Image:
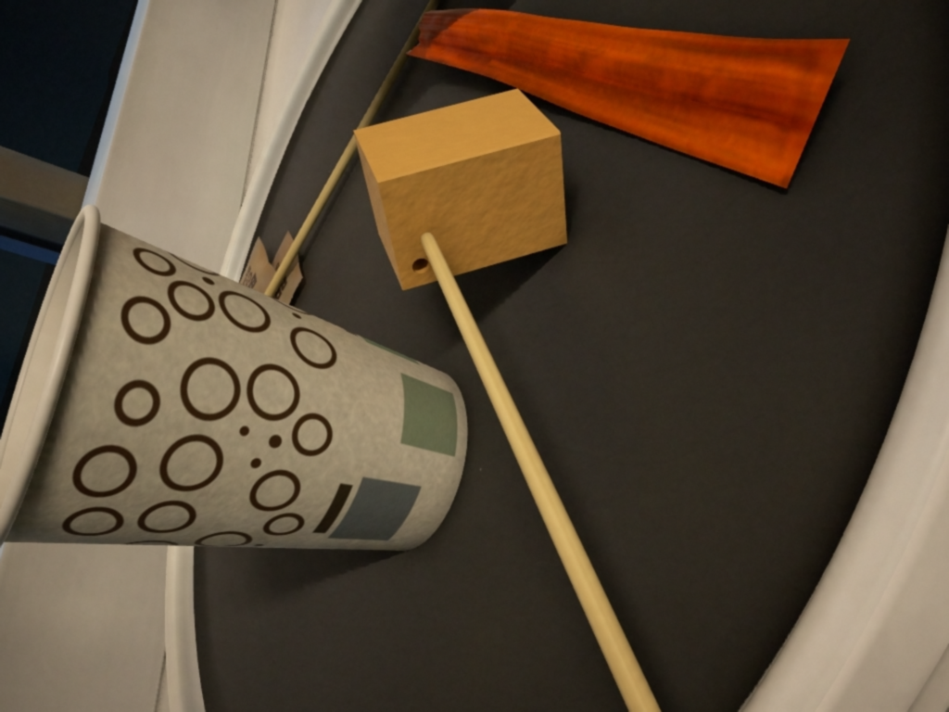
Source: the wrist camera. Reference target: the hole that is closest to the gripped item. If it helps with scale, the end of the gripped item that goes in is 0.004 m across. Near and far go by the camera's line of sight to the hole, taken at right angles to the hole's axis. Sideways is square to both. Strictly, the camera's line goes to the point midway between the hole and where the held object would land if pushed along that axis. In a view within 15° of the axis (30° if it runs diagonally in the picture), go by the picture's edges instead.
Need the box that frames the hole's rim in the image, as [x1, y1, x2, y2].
[412, 258, 429, 273]
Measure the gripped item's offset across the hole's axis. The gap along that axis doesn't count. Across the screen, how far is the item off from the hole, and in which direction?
4.8 mm to the right
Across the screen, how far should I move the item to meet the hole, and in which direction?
4.8 mm to the left
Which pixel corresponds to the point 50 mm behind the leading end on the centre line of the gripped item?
x=491, y=377
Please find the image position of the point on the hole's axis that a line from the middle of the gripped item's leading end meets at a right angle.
x=422, y=269
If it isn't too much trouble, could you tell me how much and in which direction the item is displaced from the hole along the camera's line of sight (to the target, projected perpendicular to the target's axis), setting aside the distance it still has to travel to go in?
8.9 mm toward the camera
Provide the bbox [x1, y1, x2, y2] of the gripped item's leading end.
[419, 230, 432, 241]
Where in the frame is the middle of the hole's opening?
x=420, y=265
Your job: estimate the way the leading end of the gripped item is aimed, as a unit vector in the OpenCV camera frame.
[-0.33, -0.72, 0.62]
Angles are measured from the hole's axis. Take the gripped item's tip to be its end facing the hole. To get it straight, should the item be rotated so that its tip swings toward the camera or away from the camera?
Away from the camera
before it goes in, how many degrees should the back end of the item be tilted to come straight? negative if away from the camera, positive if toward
+10°
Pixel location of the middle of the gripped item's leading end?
x=426, y=235
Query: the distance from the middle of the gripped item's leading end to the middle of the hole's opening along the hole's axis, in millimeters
1.8 mm
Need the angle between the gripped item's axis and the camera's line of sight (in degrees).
42°
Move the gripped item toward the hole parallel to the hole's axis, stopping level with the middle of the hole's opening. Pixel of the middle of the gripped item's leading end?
x=424, y=232
